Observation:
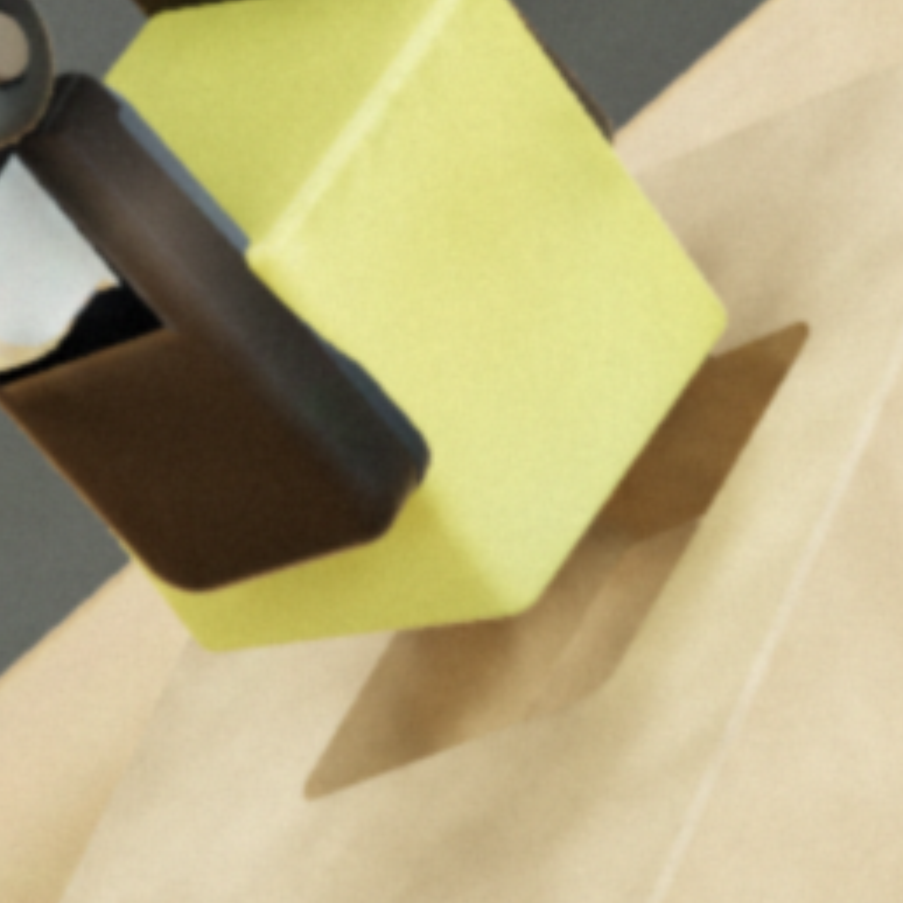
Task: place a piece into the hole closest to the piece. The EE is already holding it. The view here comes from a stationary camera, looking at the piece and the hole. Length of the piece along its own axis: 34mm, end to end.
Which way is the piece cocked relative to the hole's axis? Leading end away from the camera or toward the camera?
away

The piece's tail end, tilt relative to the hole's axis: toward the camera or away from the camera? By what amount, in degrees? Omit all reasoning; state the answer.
9 deg toward

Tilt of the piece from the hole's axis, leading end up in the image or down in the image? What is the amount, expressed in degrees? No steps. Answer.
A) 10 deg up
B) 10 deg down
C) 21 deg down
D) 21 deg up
B

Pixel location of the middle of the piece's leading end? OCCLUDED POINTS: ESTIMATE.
(467, 487)

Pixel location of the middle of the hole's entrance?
(554, 562)

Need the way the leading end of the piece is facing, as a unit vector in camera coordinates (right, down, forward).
[0.53, 0.69, 0.50]

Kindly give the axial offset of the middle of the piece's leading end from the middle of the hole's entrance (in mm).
8.3

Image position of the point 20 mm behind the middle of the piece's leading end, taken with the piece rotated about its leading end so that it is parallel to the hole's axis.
(262, 298)

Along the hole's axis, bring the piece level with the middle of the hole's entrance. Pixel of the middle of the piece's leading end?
(551, 564)
